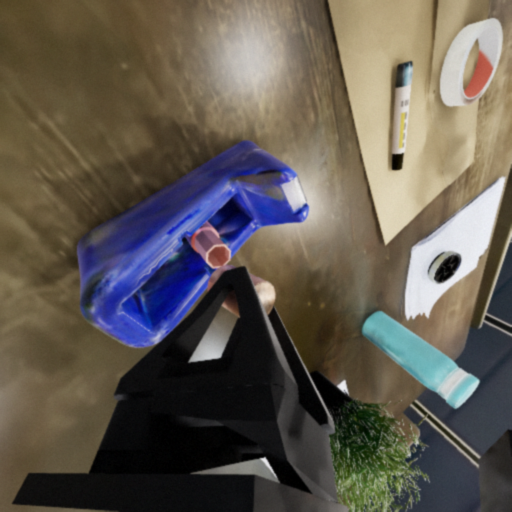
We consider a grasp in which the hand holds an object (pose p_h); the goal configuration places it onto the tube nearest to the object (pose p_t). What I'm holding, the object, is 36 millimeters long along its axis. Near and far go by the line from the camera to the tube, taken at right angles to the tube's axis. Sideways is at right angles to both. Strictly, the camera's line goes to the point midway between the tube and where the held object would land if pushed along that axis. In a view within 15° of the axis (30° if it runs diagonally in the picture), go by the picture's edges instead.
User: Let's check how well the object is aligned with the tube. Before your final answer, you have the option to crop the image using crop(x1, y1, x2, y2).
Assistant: crop(150, 220, 250, 320)
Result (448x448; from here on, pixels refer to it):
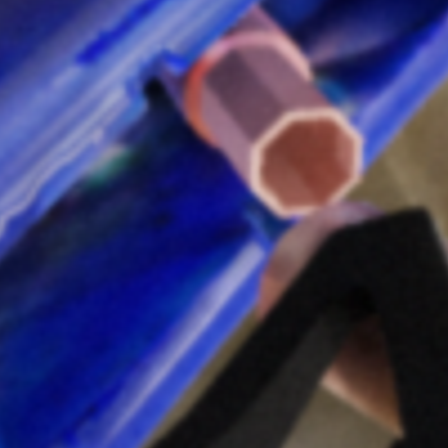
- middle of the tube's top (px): [307, 163]
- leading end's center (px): [330, 283]
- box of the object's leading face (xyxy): [255, 199, 398, 365]
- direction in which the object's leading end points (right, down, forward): [-0.67, -0.24, 0.70]
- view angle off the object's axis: 41°
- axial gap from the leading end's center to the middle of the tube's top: 26.1 mm
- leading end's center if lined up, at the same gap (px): [367, 236]
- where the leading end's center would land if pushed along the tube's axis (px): [275, 205]

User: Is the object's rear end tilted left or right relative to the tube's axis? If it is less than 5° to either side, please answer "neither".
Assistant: right

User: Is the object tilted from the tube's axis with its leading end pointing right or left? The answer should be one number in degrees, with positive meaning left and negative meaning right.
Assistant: 16

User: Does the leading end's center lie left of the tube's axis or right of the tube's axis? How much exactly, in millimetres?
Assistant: left, 8.5 mm

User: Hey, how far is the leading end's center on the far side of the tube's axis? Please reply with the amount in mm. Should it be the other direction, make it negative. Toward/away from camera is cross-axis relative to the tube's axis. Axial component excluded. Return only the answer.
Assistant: 2.7

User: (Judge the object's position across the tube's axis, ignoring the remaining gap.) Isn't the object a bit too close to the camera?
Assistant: No
